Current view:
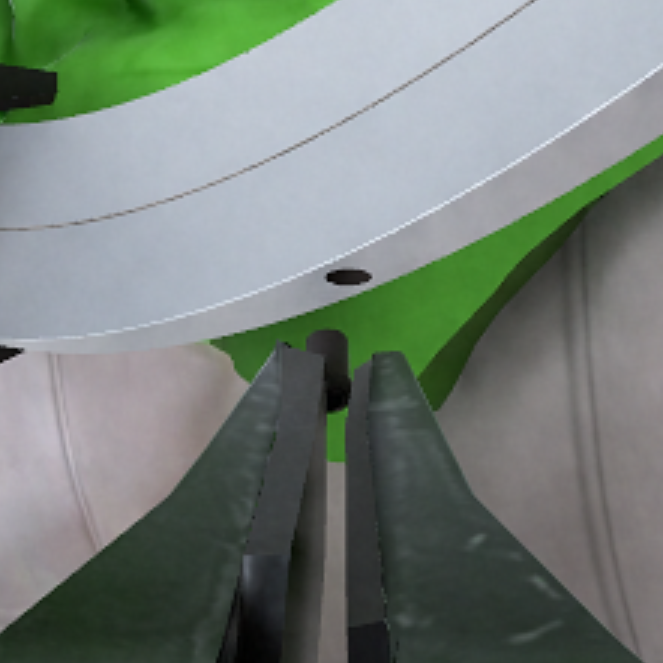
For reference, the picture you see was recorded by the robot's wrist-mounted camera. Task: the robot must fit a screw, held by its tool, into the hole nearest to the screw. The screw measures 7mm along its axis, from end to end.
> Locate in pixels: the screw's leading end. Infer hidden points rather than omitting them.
[327, 342]

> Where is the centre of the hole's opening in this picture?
[348, 277]

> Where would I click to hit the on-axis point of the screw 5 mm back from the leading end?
[328, 383]

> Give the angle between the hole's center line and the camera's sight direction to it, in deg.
68 degrees

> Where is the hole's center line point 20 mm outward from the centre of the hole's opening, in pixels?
[352, 482]

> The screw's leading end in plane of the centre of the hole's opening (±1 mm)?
no

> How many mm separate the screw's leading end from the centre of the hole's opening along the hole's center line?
4.7 mm

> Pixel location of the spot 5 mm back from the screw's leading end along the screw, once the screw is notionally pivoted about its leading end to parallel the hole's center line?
[327, 391]

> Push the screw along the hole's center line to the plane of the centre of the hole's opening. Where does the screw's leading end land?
[326, 297]

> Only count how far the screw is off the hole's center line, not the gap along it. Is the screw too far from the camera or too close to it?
Too far from the camera, by 5.3 mm.

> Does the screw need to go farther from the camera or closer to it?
Closer to the camera, by 5.3 mm.

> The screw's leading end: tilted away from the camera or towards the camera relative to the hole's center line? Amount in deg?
away, 20 degrees

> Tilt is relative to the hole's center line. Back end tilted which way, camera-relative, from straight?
Toward the camera.

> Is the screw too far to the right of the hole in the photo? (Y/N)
N

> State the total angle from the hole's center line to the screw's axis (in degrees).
20 degrees

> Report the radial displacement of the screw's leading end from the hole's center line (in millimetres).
5.7 mm
